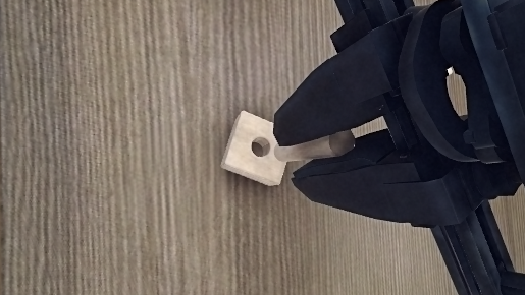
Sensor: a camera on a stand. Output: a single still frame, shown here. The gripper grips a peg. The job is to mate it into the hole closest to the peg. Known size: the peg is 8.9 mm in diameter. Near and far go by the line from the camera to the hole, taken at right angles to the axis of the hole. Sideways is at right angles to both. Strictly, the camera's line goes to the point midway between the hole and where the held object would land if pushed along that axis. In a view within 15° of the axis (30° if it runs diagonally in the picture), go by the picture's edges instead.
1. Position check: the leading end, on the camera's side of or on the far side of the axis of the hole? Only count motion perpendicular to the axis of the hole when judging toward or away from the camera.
far side

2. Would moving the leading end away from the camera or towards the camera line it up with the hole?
towards

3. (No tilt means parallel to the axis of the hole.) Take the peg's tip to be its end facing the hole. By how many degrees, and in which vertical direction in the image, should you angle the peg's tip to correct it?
5° down

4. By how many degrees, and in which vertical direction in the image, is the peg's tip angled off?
5° up
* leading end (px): (282, 151)
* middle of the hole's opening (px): (261, 146)
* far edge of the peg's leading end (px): (291, 147)
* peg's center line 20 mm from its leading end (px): (302, 148)
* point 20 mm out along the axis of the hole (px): (273, 139)
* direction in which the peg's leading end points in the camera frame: [-0.28, -0.03, 0.96]
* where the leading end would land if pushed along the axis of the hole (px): (270, 157)
